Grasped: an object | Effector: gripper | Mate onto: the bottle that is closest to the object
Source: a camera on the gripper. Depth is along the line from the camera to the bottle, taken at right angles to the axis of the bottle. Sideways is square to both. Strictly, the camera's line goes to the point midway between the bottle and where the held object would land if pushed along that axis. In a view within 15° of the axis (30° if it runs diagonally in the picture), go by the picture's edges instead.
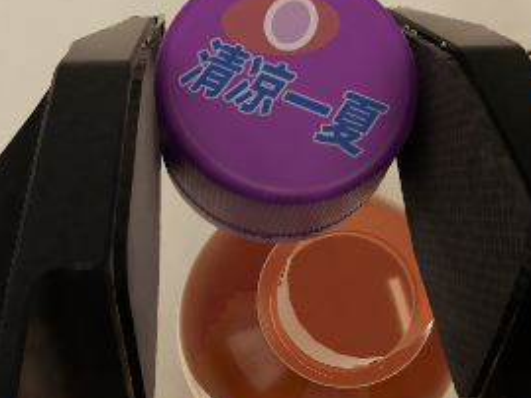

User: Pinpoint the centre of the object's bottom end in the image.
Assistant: [275, 131]

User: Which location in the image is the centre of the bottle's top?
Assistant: [365, 280]

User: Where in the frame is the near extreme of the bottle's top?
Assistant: [331, 351]

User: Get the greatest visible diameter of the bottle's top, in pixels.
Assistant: 155

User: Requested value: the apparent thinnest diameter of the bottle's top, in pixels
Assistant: 151

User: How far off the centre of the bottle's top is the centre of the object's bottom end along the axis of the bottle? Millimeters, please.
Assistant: Can't tell exactly when looking along the axis: probably 23 to 36 mm. A look from the side would help.

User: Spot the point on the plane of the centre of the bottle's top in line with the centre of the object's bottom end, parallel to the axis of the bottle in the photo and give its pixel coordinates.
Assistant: [263, 190]

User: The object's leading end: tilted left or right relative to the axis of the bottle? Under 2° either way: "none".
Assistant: none

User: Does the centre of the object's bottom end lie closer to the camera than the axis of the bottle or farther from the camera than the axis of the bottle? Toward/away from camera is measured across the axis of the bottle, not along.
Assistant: Farther

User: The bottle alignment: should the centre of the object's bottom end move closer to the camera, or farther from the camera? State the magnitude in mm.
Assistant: 6.0 mm closer

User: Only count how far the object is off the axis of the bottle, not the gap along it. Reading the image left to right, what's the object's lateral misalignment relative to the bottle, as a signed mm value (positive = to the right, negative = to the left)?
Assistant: -20.6 mm

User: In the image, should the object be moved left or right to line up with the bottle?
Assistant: Right
